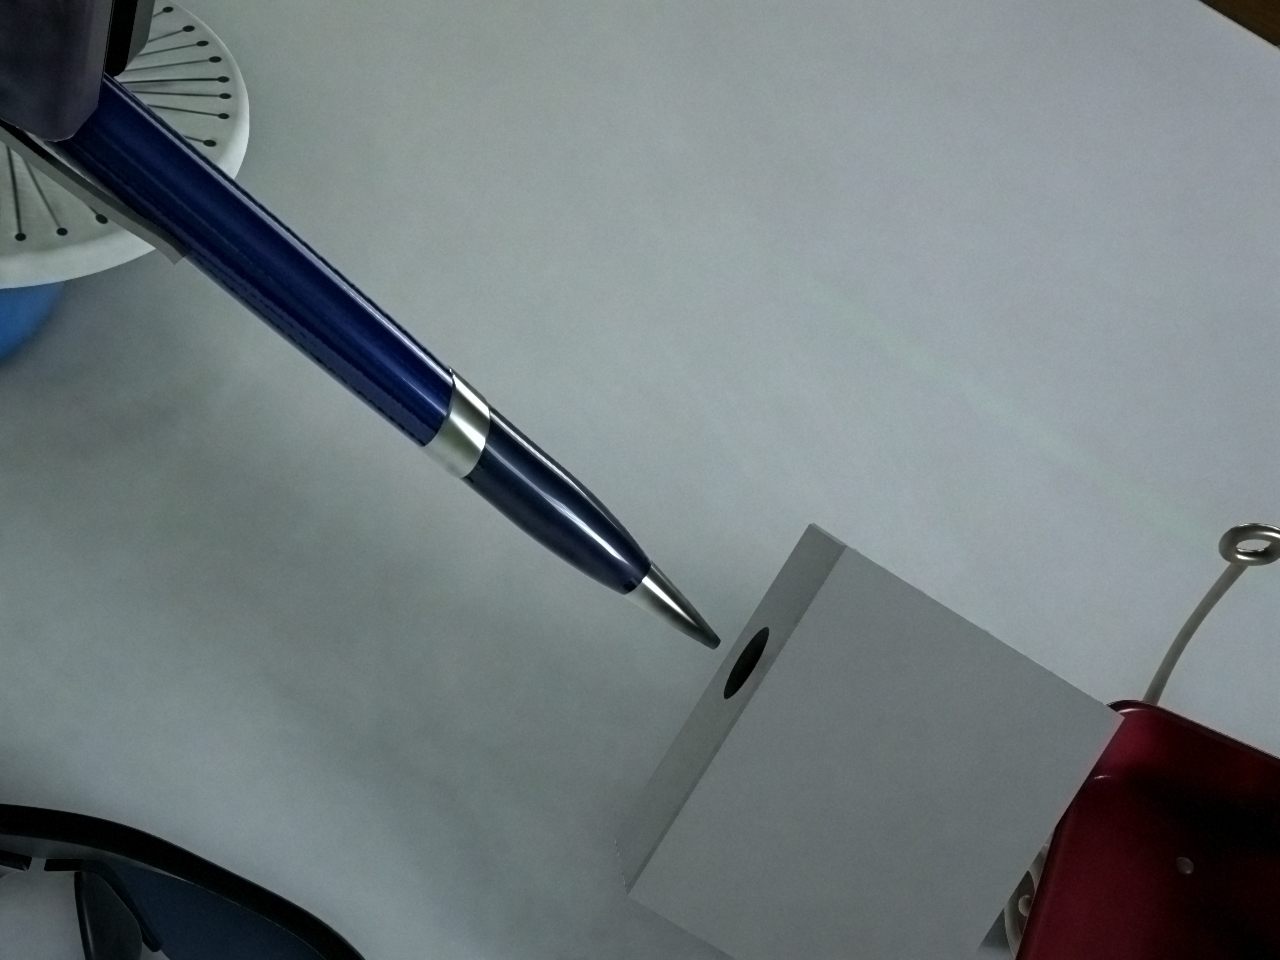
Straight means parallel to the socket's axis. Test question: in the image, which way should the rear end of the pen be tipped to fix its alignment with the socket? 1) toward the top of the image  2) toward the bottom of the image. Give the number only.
2
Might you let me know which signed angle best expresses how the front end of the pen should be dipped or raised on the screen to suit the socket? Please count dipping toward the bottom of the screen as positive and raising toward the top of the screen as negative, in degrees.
-8°
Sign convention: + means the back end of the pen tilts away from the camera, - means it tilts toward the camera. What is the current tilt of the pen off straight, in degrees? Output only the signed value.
-15
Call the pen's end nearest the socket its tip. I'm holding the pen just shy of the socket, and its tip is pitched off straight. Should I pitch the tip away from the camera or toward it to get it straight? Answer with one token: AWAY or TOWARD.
TOWARD
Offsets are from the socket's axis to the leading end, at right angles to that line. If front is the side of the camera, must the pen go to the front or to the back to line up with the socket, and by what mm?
To the front, 6 mm.
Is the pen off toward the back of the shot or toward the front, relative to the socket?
Toward the back
